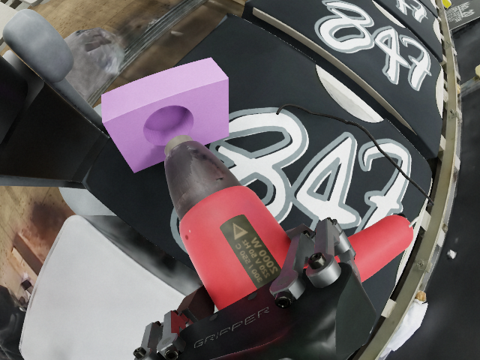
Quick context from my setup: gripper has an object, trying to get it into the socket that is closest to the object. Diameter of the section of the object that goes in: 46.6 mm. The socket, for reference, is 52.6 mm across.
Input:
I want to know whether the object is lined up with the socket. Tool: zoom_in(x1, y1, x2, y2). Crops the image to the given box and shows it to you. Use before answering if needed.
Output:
zoom_in(80, 80, 340, 340)
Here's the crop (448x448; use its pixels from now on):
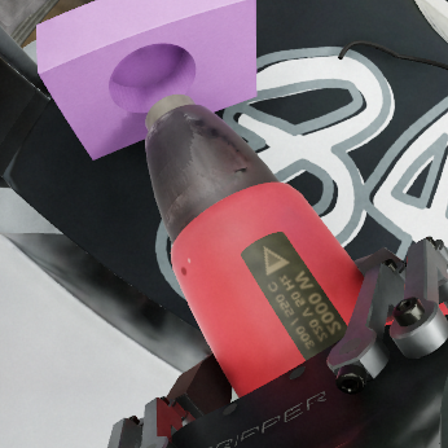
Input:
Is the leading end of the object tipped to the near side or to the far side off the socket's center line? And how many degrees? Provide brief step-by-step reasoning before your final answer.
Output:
Leading end at [170, 114]
50 mm back along its center line: [205, 178]
If it were straight, that would be at [199, 182]
The difference has a component of 1.2 px to the near side
At about 0.95 px/mm, that's 1.2 / 0.95 = 1.3 mm
Its back end leans asin(1.3 / 50) = 1° that way, so its leading end points to the far side
=> 1 degree to the far side
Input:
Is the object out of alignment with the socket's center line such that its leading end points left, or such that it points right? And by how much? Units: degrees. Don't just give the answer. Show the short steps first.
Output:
Leading end at [170, 114]
50 mm back along its center line: [205, 178]
If it were straight, that would be at [199, 182]
The difference has a component of 7.9 px right
At about 1.92 px/mm, that's 7.9 / 1.92 = 4.1 mm
Its back end leans asin(4.1 / 50) = 5° that way, so its leading end points left
=> 5 degrees left
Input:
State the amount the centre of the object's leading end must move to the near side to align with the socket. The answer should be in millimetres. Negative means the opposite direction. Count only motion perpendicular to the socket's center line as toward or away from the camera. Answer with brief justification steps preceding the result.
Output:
Leading end at [170, 114], socket at [153, 80]
Gap along the axis ≈ 14.5 mm
Pushed straight in, it lands at [163, 97]
Its miss has a component of 20.1 px to the far side
Scale that way ≈ 1.16 px/mm
Offset = 20.1 / 1.16 = 17.3 mm
=> +17.3
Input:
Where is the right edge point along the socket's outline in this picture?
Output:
[195, 63]
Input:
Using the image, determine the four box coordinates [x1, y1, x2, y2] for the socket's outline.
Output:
[108, 43, 195, 112]
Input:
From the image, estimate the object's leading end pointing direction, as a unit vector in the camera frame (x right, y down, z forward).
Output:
[-0.52, -0.74, 0.43]
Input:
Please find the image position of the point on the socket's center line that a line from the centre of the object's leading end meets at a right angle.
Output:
[159, 97]
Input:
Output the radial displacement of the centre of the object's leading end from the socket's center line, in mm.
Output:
17.4
